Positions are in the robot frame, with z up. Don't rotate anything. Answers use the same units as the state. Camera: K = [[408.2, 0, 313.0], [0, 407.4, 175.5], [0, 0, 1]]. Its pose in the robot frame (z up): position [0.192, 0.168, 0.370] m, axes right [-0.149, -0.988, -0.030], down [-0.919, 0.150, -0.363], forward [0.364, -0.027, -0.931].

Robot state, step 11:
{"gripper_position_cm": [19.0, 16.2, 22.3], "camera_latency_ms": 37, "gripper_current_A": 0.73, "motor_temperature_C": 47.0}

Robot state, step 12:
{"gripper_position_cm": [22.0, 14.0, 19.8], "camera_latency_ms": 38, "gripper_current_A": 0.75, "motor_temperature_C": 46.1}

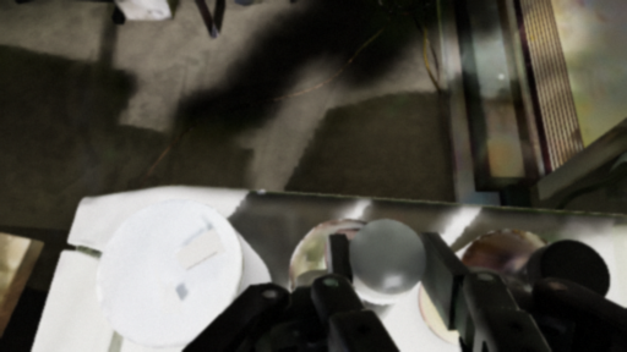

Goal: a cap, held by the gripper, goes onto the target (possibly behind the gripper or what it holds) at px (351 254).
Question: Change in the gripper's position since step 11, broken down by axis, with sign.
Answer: [3.0, -2.2, -2.5]

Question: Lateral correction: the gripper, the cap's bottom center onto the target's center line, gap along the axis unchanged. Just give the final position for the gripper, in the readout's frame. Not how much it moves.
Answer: [22.9, 15.1, 19.8]

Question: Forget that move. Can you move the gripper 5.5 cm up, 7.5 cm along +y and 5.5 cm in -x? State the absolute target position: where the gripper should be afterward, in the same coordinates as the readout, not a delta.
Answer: [16.5, 21.5, 25.3]
